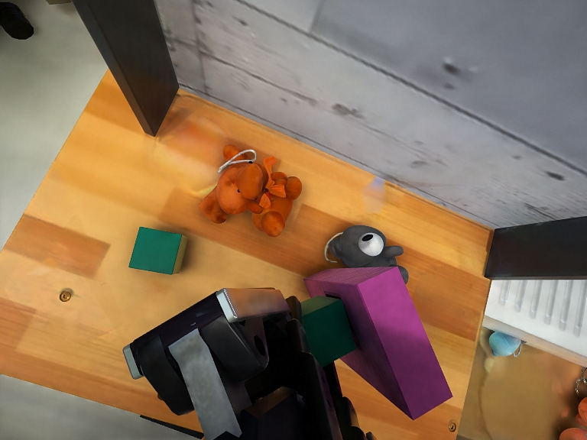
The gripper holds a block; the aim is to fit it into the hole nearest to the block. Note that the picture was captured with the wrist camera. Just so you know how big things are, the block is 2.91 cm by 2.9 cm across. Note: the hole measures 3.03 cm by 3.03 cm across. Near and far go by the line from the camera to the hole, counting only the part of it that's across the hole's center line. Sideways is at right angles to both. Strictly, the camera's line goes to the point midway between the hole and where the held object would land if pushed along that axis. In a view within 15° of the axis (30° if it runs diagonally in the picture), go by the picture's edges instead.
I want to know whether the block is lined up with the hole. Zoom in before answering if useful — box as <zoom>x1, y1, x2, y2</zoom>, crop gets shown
<zoom>290, 260, 400, 370</zoom>
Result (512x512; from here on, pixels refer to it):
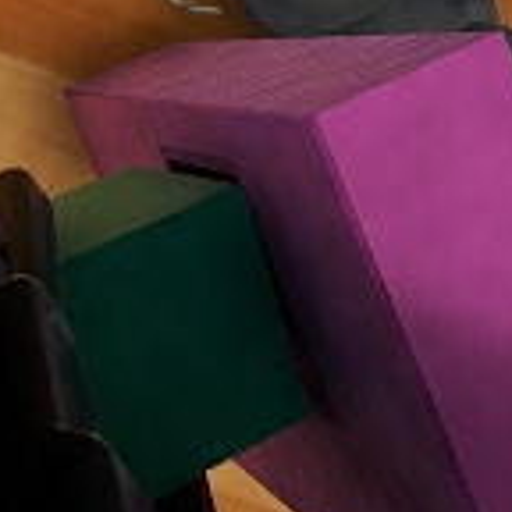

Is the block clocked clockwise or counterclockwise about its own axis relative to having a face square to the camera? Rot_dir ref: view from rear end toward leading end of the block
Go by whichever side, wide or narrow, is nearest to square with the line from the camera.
clockwise

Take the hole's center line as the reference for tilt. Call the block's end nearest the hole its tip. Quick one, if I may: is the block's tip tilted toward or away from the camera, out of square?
Away

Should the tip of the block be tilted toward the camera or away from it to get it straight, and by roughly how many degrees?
Toward the camera, 12°

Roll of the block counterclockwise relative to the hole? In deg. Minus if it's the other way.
-5

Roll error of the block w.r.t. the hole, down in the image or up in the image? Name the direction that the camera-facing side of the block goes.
down

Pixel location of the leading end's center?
[216, 280]

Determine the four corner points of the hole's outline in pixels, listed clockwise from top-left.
[165, 157], [234, 174], [329, 408], [244, 357]

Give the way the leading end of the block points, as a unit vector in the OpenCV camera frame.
[0.88, -0.25, 0.41]

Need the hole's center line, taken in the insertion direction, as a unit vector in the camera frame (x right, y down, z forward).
[0.91, -0.34, 0.23]

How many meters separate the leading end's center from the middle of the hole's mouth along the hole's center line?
0.005 m

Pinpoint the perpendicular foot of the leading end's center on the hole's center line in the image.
[209, 286]

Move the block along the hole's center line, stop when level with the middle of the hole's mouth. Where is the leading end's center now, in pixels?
[248, 265]
